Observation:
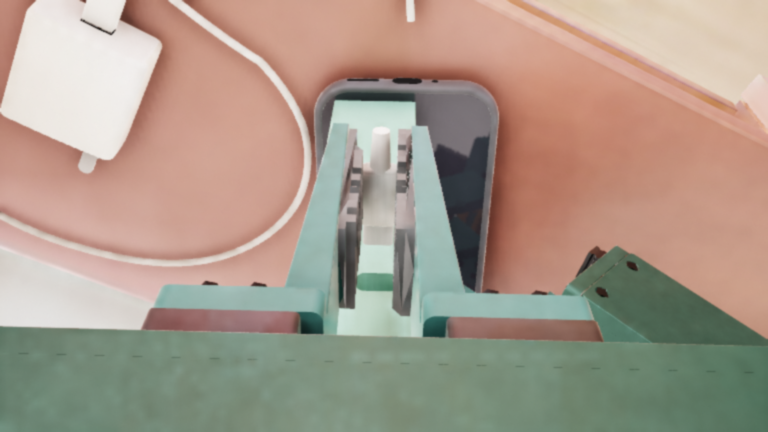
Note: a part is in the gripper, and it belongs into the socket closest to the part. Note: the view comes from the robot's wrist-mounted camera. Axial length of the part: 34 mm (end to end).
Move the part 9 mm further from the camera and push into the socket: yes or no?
No. Tilt the part's tail end 3° nearer to the camera, pivoting on its leading end. Then make that move, and guide it straight in.
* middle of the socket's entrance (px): (377, 282)
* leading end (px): (377, 243)
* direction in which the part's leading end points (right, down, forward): [-0.03, 0.85, 0.53]
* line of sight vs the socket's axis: 50°
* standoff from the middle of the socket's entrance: 21 mm
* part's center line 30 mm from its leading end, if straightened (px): (378, 148)
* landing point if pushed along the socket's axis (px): (377, 301)
